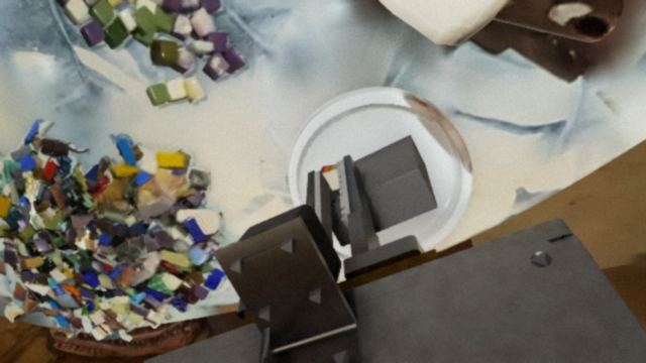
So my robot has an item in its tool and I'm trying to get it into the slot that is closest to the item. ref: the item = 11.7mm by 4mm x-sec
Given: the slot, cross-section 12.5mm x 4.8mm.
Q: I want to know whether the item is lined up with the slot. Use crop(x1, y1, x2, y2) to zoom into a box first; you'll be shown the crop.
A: crop(290, 140, 400, 250)
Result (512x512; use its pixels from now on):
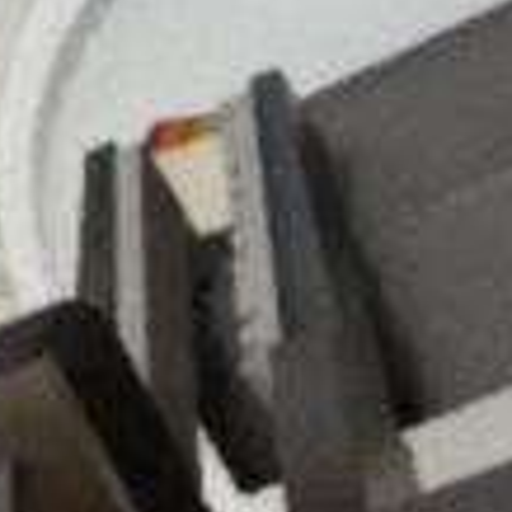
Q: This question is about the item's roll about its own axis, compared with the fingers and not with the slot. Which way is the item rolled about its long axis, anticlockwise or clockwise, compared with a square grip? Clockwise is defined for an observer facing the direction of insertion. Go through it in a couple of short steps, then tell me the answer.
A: Across its leading end, its midline runs from (202, 225) to (290, 215)
Square in the fingers, that would run from (199, 238) to (293, 202)
So it's rolled about 23° clockwise
So: clockwise
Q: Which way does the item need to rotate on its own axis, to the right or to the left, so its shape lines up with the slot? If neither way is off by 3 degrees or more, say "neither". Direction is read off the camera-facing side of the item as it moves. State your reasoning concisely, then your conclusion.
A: Across its leading end, its midline runs from (202, 225) to (290, 215)
Matched to the slot, that would run from (199, 238) to (293, 202)
So it's rolled about 23° to the left
So: right
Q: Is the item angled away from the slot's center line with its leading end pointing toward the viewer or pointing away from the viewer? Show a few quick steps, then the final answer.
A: If it were straight, the item would be seen about 73° from end-on
It's seen about 56° from end-on
Its rear end leans 73 - 56 = 17° toward the viewer, so its leading end points away from the viewer
So: away
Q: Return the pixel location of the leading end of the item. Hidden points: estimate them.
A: (245, 220)
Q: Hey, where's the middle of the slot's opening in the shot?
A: (242, 268)
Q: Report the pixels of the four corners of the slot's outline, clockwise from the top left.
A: (196, 281), (292, 238), (289, 254), (191, 298)
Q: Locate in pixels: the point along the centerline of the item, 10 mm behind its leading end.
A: (208, 155)
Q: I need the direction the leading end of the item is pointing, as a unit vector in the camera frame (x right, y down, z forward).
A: [0.44, 0.73, 0.52]
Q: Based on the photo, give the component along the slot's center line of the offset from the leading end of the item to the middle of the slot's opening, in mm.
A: 4.0
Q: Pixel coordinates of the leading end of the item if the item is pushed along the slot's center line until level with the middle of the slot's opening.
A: (262, 249)
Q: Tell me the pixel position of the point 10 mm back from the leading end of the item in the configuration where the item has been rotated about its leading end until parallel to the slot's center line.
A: (203, 146)
